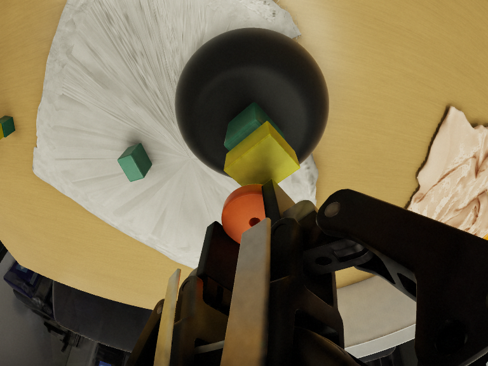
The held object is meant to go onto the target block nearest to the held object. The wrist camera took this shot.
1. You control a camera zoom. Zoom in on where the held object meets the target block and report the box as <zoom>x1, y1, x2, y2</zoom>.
<zoom>160, 130, 320, 290</zoom>
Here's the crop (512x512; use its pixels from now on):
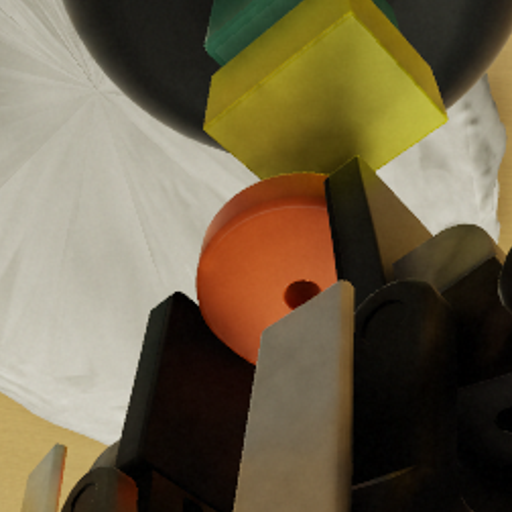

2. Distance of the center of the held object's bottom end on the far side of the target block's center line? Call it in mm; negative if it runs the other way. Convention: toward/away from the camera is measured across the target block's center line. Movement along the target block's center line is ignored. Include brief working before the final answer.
Leading end at [302, 260], target block at [326, 125]
Gap along the axis ≈ 17.4 mm
Pushed straight on, it lands at [301, 199]
Its miss has a component of 72.3 px further from the camera
Scale that way ≈ 4.3 px/mm
Offset = 72.3 / 4.3 = 16.8 mm
So: 16.8

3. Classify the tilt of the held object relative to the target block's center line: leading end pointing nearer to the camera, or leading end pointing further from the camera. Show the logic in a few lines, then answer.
Leading end at [302, 260]
10 mm back along its center line: [303, 293]
If it were straight, that would be at [303, 301]
The difference has a component of 7.5 px nearer to the camera
At about 4.13 px/mm, that's 7.5 / 4.13 = 1.8 mm
Its rear end leans asin(1.8 / 10) = 10° that way, so its leading end points further from the camera
So: Further

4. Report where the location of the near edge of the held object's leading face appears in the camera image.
[296, 169]

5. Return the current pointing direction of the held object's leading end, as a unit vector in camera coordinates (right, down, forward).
[0.03, -0.44, 0.90]

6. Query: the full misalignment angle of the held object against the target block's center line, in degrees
10°
